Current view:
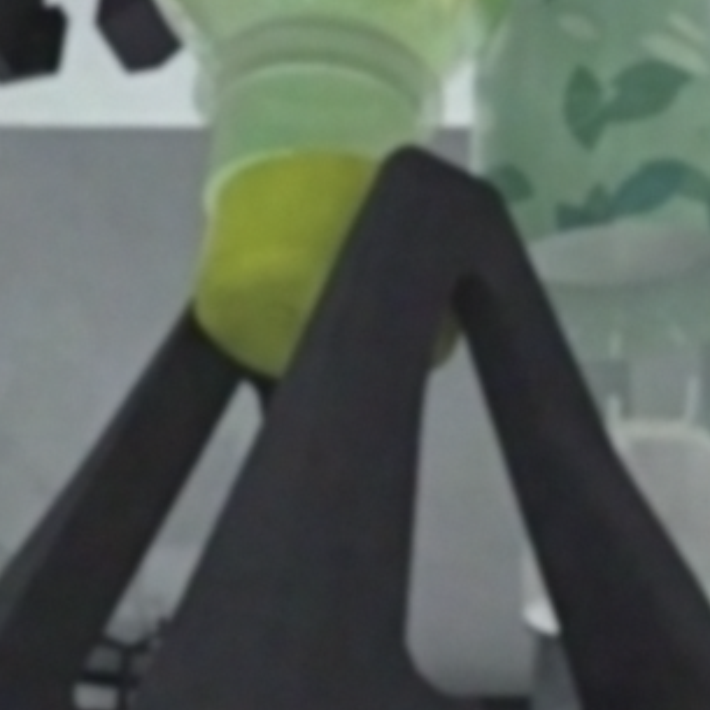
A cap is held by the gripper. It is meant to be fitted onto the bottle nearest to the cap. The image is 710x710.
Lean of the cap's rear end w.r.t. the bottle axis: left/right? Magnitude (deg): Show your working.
Leading end at x=342, y=231
10 mm back along its center line: x=329, y=305
If it were straight, that would be at x=336, y=308
The difference has a component of 7.6 px left
At about 9.04 px/mm, that's 7.6 / 9.04 = 0.8 mm
Its rear end leans asin(0.8 / 10) = 5° that way, so its leading end points right
So: left, 5 degrees
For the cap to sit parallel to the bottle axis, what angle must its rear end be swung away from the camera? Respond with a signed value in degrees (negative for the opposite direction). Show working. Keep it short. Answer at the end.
If it were straight, the cap would be seen about 60° from end-on
It's seen about 57° from end-on
Its rear end leans 60 - 57 = 3° towards the camera, so its leading end points away from the camera
So: +3
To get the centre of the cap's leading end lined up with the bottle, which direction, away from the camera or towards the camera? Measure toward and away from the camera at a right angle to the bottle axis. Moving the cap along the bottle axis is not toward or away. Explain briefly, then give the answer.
Leading end at x=342, y=231, bottle at x=308, y=209
Gap along the axis ≈ 5.8 mm
Pushed straight on, it lands at x=345, y=188
Its miss has a component of 24.4 px towards the camera
Scale that way ≈ 4.36 px/mm
Offset = 24.4 / 4.36 = 5.6 mm
So: away
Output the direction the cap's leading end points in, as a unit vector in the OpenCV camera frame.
[0.14, -0.74, 0.66]
